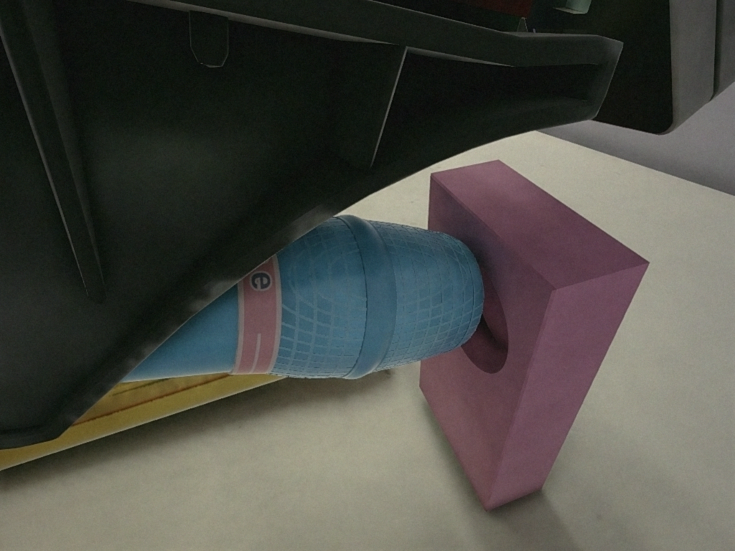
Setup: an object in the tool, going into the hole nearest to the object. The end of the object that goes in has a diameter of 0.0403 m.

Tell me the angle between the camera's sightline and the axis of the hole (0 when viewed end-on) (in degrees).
65
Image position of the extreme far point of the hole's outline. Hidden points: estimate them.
(448, 317)
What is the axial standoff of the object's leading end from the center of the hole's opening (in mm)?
6
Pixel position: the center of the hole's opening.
(471, 312)
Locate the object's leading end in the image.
(450, 291)
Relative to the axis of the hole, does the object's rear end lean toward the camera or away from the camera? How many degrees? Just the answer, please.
16° toward
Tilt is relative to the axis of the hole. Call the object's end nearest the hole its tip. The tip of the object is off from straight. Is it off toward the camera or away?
away
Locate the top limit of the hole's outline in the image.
(453, 253)
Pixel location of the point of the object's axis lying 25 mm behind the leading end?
(383, 294)
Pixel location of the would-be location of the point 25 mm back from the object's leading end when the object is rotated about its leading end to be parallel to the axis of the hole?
(378, 311)
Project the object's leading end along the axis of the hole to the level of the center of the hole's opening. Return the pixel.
(467, 286)
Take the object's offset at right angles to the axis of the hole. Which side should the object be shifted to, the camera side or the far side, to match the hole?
The far side, 3 mm.
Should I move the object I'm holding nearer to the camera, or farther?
I should move it farther.
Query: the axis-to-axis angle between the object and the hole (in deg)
19
